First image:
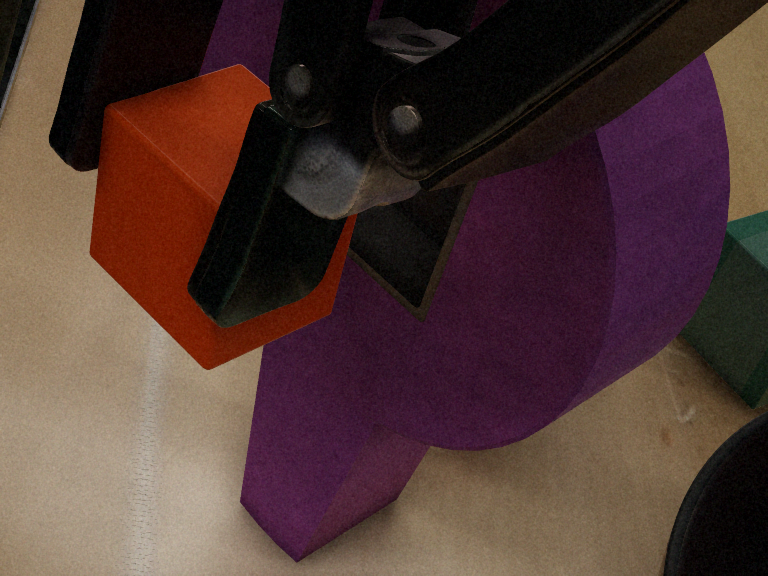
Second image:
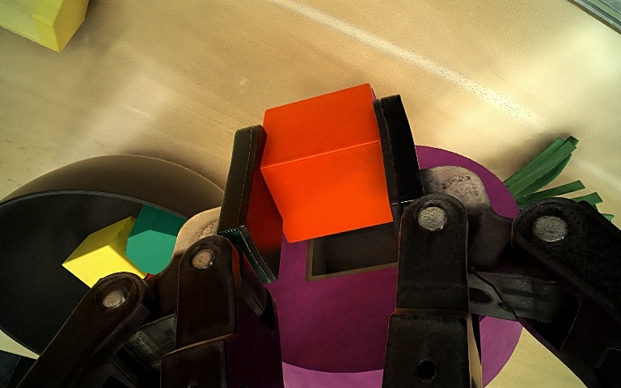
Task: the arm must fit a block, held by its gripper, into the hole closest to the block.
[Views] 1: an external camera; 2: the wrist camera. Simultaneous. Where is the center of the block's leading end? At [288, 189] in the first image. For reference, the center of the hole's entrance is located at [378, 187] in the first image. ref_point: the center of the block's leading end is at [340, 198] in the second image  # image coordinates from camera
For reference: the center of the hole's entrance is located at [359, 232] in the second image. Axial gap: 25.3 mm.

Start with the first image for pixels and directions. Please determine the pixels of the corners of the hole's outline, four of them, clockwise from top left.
[336, 61], [469, 173], [418, 310], [298, 200]
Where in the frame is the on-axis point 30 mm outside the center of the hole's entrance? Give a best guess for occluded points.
[254, 241]
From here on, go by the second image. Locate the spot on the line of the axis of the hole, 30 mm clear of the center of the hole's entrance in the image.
[337, 166]
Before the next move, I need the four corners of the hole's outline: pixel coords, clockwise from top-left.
[315, 210], [403, 192], [414, 259], [311, 276]
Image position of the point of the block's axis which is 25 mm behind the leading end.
[318, 129]
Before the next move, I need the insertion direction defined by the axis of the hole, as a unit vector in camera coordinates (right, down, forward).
[0.30, 0.75, 0.60]
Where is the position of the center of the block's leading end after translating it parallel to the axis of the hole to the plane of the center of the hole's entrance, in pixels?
[360, 253]
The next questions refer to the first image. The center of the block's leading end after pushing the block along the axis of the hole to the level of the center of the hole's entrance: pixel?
[393, 145]
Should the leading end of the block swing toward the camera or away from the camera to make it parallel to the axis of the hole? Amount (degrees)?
away, 1°
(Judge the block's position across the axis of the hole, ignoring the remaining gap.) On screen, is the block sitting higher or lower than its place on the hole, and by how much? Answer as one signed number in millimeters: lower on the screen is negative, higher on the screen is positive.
+5.9 mm
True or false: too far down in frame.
False
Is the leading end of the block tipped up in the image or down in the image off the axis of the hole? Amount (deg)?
down, 1°
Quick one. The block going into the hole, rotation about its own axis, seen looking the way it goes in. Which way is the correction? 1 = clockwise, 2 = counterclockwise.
1
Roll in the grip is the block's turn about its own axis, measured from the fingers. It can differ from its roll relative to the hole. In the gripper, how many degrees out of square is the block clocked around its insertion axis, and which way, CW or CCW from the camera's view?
3° CCW
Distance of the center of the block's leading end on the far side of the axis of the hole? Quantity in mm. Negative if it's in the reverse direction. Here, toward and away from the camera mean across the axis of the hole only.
-8.3
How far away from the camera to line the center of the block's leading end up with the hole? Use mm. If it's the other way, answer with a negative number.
+8.3
